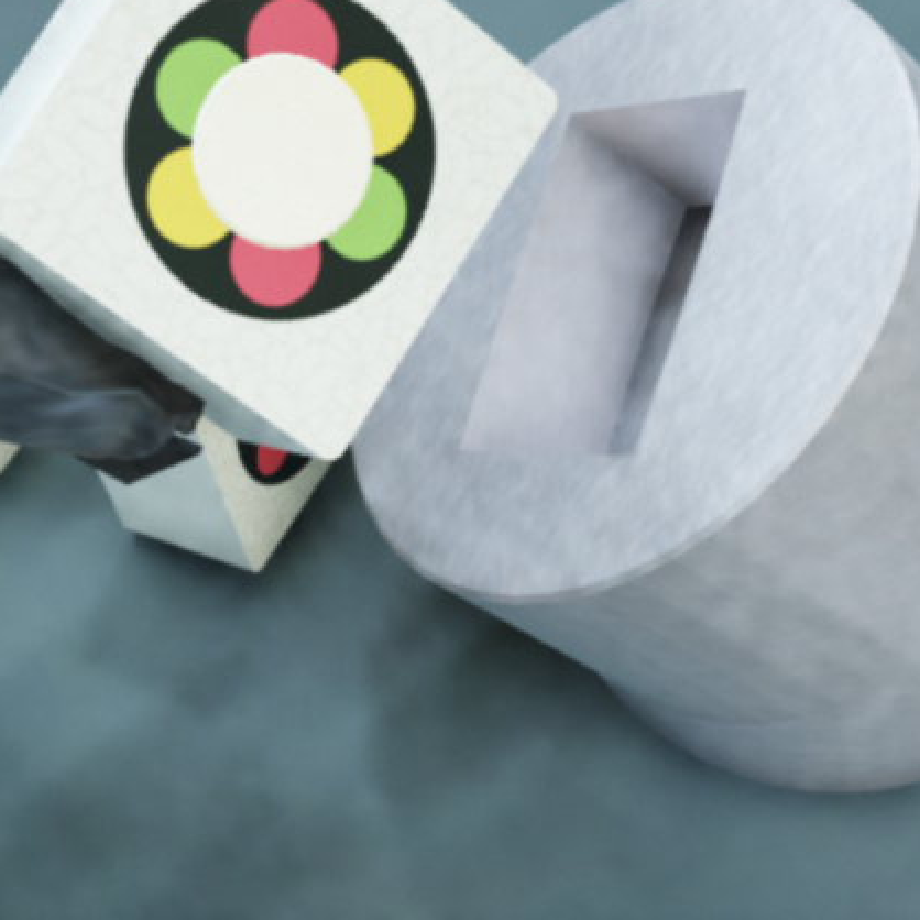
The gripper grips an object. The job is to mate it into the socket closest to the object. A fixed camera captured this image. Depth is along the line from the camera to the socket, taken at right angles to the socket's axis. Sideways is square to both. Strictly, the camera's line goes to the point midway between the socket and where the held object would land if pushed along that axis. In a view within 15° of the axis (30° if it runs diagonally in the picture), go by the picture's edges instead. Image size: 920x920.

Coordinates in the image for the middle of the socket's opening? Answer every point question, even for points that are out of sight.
(600,273)
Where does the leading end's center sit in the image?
(399,279)
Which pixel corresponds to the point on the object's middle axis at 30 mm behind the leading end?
(136,80)
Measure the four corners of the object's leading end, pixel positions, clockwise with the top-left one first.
(455,115), (564,98), (334,467), (247,446)
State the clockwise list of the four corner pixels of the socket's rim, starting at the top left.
(568,114), (750,88), (636,455), (456,449)
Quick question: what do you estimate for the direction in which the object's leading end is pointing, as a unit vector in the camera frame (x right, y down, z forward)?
[0.76, 0.54, 0.36]
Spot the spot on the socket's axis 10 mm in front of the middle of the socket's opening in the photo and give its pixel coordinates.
(540,229)
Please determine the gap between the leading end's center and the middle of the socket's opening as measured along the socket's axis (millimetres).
33.4 mm
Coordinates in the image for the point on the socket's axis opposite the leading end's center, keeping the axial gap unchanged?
(388,116)
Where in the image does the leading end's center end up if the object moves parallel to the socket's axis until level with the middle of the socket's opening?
(622,429)
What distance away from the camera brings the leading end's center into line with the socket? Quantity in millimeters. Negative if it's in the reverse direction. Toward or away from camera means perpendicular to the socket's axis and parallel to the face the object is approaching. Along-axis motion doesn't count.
17.0
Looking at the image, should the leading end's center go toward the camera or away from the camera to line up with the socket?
away
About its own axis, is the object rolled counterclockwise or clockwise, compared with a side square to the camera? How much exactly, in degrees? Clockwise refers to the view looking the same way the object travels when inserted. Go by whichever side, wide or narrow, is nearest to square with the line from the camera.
counterclockwise, 14°
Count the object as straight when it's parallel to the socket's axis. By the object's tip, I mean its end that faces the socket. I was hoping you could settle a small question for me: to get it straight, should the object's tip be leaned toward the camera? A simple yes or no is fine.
No
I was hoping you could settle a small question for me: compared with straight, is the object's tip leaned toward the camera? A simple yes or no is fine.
Yes
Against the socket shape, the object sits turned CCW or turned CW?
CW
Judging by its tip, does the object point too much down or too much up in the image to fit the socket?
down
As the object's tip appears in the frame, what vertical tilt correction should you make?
Tip tilted up
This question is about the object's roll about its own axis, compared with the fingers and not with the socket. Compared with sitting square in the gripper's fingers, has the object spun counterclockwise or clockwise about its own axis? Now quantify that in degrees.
clockwise, 11°
